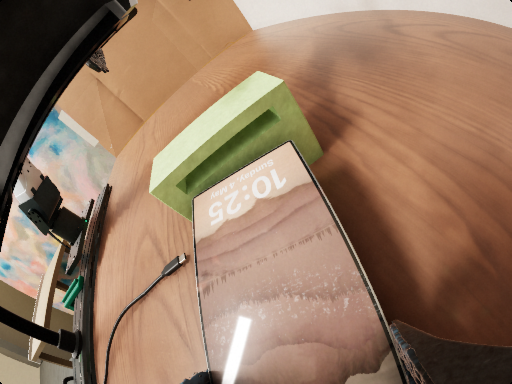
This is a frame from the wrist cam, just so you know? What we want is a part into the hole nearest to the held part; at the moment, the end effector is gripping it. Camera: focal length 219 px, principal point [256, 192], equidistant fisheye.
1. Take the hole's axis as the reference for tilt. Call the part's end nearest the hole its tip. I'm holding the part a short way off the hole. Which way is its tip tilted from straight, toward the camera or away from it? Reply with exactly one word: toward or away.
toward
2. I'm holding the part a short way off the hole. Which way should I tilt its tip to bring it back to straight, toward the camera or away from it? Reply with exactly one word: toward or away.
away
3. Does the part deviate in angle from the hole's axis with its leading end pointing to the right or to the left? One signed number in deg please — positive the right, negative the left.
+9
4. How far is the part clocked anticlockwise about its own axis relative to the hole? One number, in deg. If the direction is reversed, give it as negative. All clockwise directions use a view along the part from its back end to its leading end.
-2
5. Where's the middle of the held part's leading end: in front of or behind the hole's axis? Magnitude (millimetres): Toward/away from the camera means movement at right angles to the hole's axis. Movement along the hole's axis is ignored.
Behind, 14 mm
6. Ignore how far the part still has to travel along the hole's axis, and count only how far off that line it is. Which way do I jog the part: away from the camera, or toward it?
toward
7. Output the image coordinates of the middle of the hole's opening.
[226, 152]
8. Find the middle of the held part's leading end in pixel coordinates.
[241, 172]
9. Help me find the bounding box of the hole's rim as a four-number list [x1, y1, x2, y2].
[175, 105, 281, 195]
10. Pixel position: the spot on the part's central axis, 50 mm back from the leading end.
[257, 237]
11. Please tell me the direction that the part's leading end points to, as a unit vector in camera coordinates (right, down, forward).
[-0.20, -0.72, 0.67]
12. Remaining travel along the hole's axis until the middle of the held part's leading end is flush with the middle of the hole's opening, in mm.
8 mm
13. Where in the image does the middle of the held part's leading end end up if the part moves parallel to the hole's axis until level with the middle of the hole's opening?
[238, 166]
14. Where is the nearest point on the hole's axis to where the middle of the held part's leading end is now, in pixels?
[229, 157]
